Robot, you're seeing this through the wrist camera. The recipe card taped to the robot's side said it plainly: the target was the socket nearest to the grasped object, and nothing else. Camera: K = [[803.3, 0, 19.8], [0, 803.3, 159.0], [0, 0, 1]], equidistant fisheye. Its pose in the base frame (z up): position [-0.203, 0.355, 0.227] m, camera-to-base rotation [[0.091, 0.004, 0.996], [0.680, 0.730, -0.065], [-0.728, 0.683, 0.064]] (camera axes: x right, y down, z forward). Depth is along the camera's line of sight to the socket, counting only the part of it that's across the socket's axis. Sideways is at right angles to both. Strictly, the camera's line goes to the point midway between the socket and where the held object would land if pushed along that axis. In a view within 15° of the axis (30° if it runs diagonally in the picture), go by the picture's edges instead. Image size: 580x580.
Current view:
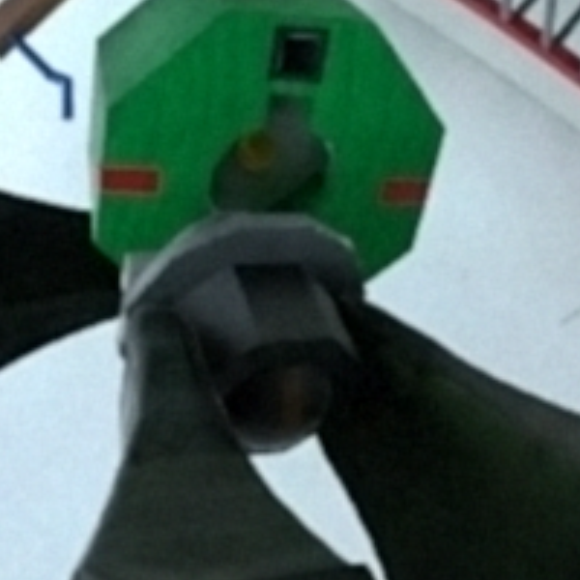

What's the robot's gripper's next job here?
Swing the grasped object's tail end 8° nearer to the camera, pivoting on its leading end. Move the grasped object 13.7 mm to the right. Then slide it straight in.
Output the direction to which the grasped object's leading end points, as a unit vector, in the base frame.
[0.83, -0.49, -0.28]
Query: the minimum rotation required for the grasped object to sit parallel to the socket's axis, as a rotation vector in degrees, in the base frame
[2, -1, 8]
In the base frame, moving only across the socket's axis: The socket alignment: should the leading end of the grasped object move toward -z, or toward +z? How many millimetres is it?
-z, 12.7 mm
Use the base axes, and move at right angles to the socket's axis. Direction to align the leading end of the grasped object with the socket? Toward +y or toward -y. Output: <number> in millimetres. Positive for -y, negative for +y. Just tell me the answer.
-4.5
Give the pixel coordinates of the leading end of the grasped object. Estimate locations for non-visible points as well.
[222, 261]
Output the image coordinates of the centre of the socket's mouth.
[274, 187]
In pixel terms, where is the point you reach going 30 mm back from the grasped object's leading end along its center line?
[271, 393]
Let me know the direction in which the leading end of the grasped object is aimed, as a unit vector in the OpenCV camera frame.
[-0.06, -0.54, 0.84]
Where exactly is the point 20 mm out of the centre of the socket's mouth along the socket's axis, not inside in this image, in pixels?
[302, 244]
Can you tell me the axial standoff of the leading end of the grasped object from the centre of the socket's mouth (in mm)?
15.3 mm
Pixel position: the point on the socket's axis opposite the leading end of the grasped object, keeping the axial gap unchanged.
[295, 229]
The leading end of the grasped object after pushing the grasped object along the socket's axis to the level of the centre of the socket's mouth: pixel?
[207, 216]
